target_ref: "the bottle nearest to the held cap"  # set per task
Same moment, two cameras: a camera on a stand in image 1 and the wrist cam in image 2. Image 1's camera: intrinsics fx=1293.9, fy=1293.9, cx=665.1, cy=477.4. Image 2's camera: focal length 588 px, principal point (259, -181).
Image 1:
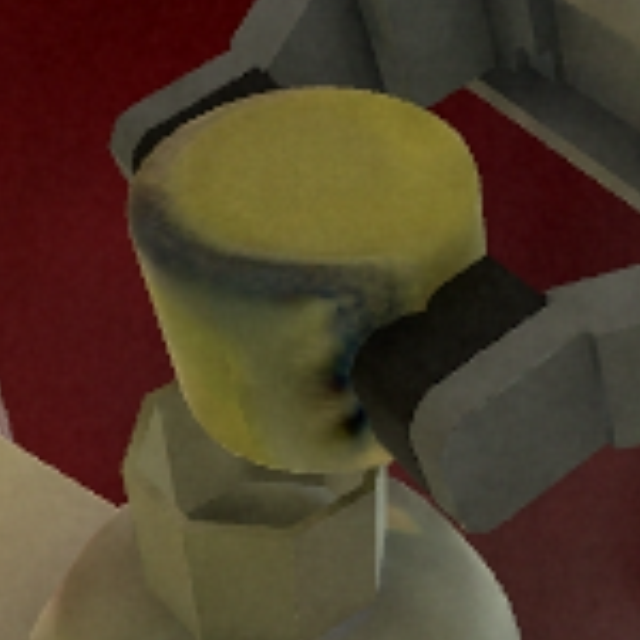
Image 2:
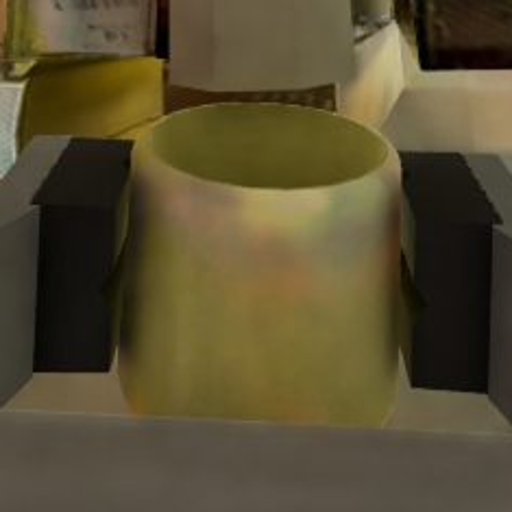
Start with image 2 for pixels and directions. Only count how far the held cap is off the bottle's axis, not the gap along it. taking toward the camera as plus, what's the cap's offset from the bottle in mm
+10.8 mm

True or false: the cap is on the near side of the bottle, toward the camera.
True

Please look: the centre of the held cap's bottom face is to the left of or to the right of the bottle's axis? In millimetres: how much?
0.1 mm left

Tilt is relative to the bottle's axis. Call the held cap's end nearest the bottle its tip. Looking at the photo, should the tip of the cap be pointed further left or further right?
It should be pointed further left.

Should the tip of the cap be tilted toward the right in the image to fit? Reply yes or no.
no

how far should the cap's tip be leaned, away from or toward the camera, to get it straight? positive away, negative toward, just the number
+6°

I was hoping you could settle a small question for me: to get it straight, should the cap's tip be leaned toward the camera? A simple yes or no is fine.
No
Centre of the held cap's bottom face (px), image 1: (343, 364)
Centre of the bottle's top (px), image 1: (260, 441)
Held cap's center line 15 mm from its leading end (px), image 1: (320, 259)
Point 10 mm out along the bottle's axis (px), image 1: (253, 376)
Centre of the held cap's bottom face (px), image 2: (266, 137)
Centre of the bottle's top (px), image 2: (264, 76)
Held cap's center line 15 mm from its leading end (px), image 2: (261, 268)
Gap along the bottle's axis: 5.9 mm
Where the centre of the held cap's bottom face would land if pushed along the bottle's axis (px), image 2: (264, 87)
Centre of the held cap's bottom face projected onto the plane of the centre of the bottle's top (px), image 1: (344, 401)

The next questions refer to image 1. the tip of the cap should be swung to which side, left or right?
left

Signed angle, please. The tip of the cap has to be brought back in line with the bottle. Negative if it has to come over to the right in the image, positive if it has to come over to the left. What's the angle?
7°
